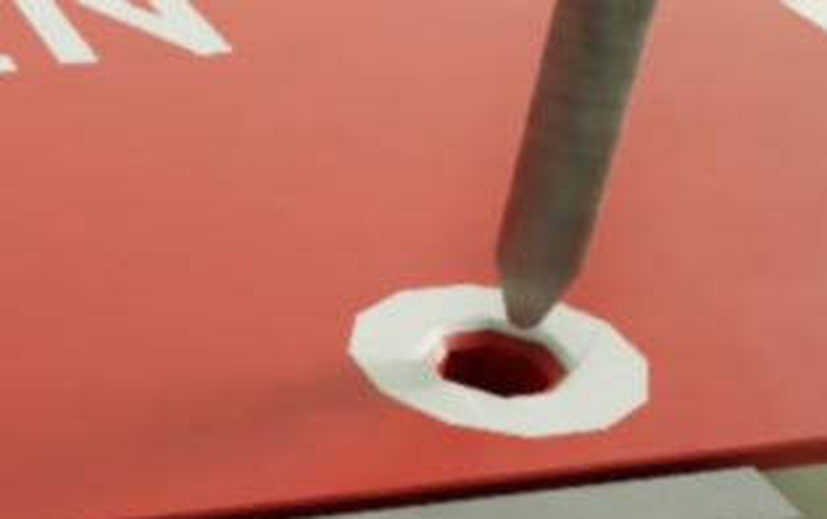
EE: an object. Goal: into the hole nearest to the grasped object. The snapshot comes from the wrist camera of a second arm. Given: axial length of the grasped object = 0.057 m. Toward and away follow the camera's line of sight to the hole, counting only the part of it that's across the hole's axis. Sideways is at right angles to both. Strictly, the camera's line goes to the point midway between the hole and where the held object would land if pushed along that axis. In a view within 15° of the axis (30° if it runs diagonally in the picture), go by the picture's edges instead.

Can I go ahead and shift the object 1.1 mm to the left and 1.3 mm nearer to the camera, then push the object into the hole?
Yes. It's already straight, so go ahead.
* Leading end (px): [522, 324]
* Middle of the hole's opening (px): [497, 356]
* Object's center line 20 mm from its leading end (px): [595, 40]
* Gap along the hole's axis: 2.1 mm
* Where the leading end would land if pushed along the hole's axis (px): [515, 350]
